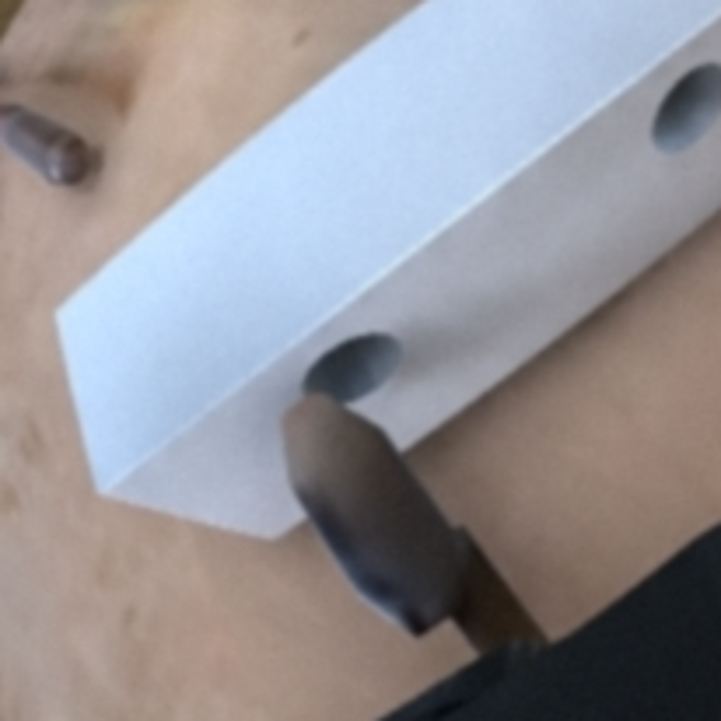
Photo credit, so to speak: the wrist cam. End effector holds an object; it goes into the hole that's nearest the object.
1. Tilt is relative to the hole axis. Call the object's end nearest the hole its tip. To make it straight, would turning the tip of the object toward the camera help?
No
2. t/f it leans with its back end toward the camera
false
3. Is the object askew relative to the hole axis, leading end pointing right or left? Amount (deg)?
7.1 degrees left
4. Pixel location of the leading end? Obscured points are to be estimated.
x=302, y=409
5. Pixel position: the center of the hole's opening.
x=353, y=371
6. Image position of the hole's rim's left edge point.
x=303, y=397
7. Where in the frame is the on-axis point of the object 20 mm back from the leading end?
x=370, y=508
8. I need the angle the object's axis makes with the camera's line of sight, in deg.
69.9
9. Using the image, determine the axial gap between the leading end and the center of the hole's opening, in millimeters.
3.4
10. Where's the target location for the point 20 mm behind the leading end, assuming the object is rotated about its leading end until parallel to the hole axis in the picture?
x=352, y=510
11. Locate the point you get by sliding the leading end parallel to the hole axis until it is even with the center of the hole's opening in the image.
x=295, y=394
